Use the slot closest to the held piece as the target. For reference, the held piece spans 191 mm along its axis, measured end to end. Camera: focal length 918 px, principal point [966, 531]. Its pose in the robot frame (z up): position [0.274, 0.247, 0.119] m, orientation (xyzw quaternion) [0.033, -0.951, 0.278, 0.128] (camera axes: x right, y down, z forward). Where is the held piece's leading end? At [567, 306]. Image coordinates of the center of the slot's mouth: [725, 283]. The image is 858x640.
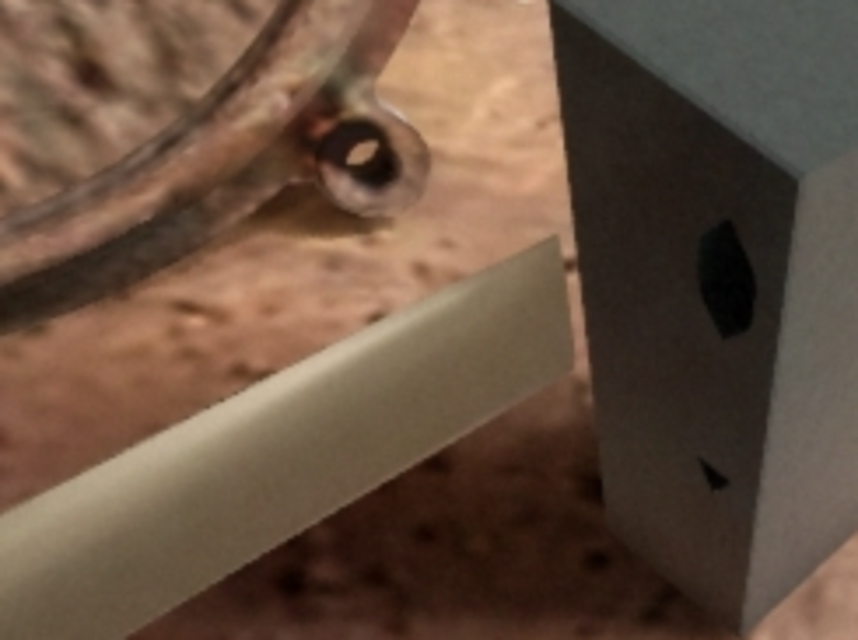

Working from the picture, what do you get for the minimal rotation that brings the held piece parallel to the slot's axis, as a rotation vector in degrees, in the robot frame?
[0, 0, 1]
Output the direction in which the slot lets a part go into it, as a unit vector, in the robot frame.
[-0.60, -0.80, 0.00]
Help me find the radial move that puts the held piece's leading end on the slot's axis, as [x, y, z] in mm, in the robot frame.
[-0.8, 0.6, -5.8]
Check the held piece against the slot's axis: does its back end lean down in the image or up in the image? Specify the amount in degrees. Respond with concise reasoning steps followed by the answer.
Leading end at [567, 306]
30 mm back along its center line: [87, 566]
If it were straight, that would be at [92, 571]
The difference has a component of 6.5 px up in the image
At about 22.04 px/mm, that's 6.5 / 22.04 = 0.3 mm
Its back end leans asin(0.3 / 30) = 1° that way, so its leading end points down in the image
=> up, 1 deg
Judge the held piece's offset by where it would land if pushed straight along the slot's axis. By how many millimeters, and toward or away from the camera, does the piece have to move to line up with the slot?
4.0 mm away from the camera.
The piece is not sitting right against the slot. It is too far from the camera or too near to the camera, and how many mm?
Too near to the camera, by 4.0 mm.
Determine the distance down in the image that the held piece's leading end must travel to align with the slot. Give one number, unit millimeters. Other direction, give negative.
4.3
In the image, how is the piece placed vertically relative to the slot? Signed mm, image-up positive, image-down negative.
+4.3 mm
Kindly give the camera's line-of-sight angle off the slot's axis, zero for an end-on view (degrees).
57 deg
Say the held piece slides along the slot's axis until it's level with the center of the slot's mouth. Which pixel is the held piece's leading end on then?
[719, 221]
